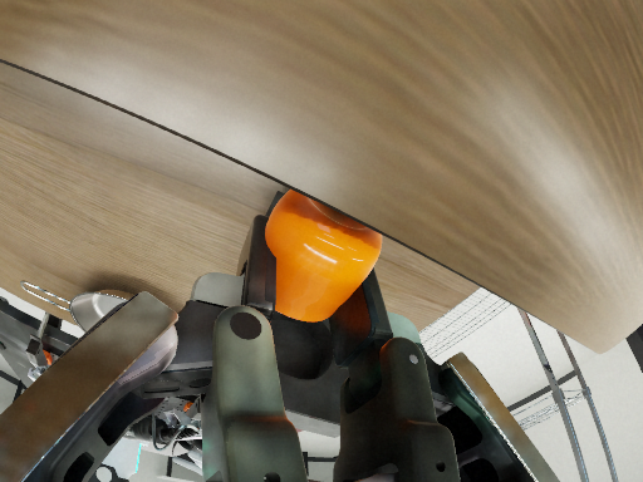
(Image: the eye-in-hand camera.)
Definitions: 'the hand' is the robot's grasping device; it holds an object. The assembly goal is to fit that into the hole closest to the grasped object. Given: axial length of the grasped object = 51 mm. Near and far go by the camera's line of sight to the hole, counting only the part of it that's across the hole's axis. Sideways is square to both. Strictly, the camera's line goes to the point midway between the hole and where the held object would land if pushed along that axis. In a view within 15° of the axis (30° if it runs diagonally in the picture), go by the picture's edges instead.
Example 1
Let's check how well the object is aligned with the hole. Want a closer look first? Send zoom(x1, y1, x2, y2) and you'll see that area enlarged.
zoom(90, 170, 400, 480)
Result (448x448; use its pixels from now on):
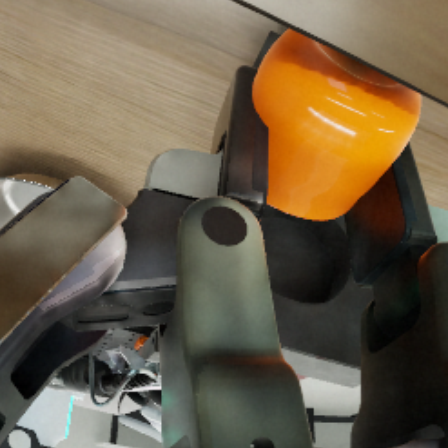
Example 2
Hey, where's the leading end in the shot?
[295, 164]
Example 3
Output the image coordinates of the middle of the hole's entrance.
[297, 247]
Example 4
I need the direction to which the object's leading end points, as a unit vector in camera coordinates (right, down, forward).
[-0.42, 0.68, 0.60]
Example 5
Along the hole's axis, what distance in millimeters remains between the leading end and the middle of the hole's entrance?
35 mm
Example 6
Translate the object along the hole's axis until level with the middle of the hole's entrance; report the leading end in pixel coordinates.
[250, 234]
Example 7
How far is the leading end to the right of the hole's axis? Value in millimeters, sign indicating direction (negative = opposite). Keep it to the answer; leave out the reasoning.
-13
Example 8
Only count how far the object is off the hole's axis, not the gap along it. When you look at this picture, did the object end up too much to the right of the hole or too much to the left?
left
